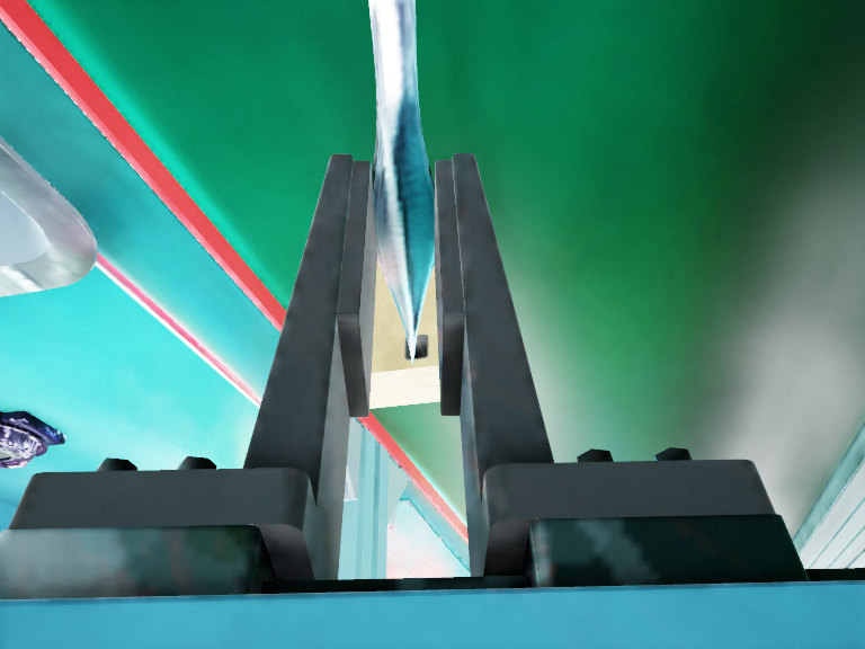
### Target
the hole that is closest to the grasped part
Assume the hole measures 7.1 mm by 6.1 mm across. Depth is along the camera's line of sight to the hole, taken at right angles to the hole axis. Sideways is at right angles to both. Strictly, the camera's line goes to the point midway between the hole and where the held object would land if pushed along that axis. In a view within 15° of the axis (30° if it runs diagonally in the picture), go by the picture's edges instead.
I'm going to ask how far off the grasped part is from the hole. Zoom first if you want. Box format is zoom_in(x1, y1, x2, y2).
zoom_in(300, 310, 460, 470)
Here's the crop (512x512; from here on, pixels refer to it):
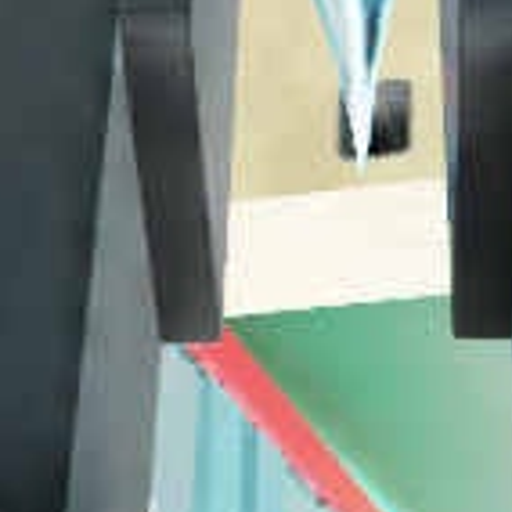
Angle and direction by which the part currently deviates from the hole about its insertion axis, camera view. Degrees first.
11° counterclockwise
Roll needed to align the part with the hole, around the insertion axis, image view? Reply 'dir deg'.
cw 11
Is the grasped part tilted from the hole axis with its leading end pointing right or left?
Left
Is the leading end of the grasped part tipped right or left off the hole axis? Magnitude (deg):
Left, 12 degrees
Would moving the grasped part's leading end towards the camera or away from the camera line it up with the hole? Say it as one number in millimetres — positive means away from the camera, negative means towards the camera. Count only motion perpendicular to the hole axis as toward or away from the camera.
7.9
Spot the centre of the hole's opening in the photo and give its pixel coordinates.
(374,119)
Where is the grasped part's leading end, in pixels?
(360,157)
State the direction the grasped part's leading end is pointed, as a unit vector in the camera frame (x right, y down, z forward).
[0.00, 0.55, 0.83]
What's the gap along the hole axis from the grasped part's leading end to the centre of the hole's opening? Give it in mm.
7.8 mm
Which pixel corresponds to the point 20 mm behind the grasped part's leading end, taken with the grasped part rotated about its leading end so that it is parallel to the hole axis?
(294,27)
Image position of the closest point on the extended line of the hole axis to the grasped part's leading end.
(352,73)
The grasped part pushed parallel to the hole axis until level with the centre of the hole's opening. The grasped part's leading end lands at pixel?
(383,202)
